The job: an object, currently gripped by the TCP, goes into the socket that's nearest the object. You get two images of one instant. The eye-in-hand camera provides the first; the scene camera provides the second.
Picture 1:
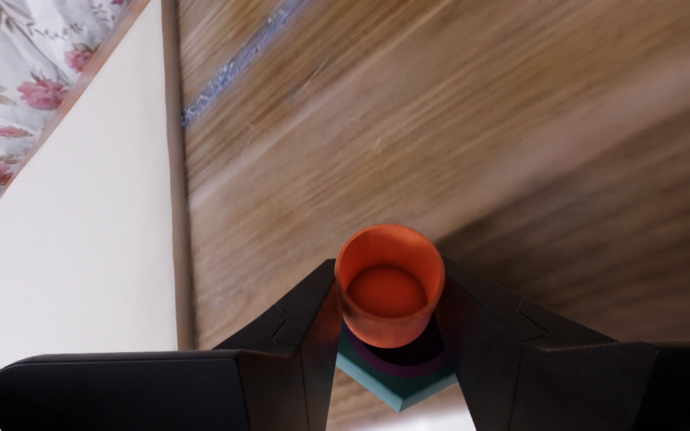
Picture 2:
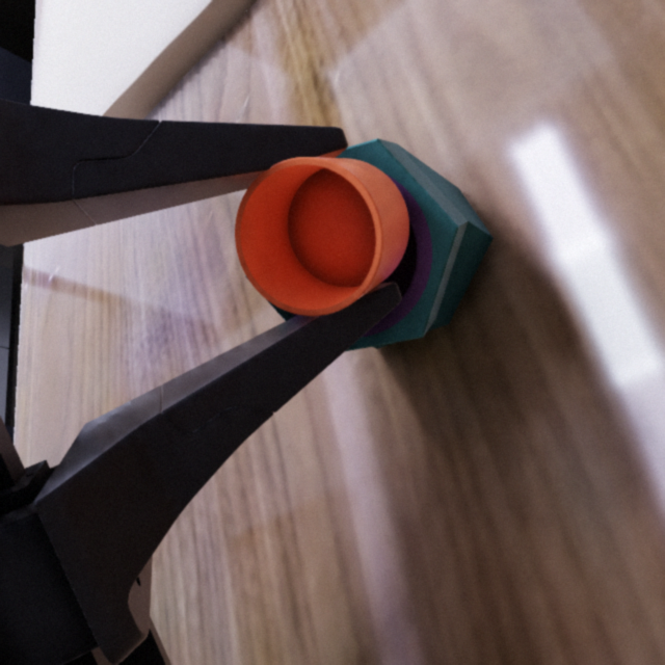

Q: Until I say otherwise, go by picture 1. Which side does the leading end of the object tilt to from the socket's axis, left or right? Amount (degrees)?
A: left, 1.2 degrees

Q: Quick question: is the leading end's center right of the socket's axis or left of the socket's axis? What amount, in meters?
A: left, 0.0058 m

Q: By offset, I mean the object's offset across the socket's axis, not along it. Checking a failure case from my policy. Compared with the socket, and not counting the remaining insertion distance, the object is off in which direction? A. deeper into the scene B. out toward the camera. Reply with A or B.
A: A

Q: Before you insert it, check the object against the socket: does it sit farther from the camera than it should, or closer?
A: Farther

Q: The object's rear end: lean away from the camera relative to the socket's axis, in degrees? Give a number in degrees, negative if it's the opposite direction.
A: -1.8

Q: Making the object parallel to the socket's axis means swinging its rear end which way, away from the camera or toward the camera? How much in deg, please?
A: away, 1.8 degrees
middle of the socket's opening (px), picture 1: (403, 312)
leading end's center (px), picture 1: (385, 303)
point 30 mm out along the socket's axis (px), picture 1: (410, 268)
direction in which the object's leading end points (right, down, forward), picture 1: [0.05, 0.56, 0.82]
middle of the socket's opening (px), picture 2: (345, 253)
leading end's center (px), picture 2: (346, 226)
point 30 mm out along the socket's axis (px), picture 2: (300, 270)
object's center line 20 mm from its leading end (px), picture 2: (315, 236)
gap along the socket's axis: 0.0016 m
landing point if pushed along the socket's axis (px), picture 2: (348, 226)
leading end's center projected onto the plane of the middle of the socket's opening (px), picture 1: (385, 305)

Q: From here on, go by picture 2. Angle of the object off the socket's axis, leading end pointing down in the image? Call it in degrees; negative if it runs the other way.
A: -0.9
